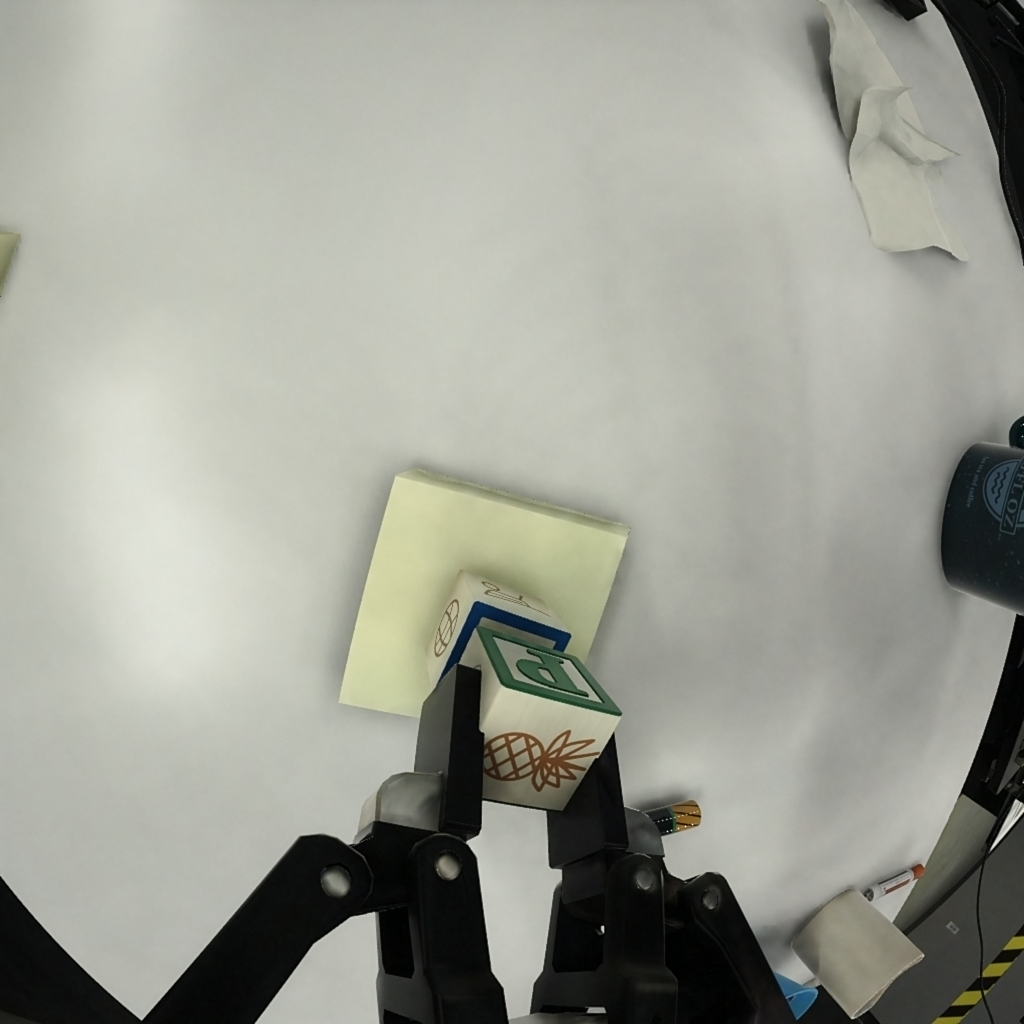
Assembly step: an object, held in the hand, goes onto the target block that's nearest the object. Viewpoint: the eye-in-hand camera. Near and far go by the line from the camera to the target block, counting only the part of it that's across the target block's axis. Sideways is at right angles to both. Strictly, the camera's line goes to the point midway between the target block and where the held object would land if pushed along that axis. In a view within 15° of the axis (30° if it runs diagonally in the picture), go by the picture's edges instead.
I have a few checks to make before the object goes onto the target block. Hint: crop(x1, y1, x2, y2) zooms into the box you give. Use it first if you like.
crop(330, 540, 610, 820)
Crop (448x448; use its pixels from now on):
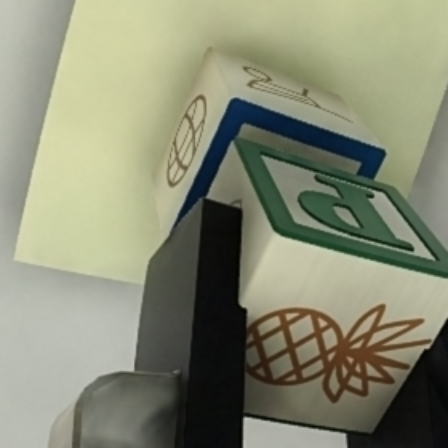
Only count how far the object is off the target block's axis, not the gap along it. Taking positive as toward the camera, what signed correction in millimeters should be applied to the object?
+3.0 mm
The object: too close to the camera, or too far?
Too far
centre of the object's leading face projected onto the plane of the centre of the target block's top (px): (271, 220)
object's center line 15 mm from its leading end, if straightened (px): (302, 288)
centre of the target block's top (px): (277, 201)
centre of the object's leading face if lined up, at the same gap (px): (286, 219)
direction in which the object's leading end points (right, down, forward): [-0.24, -0.19, 0.95]
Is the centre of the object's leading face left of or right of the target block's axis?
left
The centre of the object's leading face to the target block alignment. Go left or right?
right
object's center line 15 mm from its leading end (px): (303, 288)
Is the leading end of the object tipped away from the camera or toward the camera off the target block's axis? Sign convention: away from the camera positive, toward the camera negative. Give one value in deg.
-1
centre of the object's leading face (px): (280, 239)
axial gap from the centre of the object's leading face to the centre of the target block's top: 0.0064 m
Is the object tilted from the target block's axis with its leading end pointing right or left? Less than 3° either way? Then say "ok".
ok
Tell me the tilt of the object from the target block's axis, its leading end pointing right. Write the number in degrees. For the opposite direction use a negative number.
0
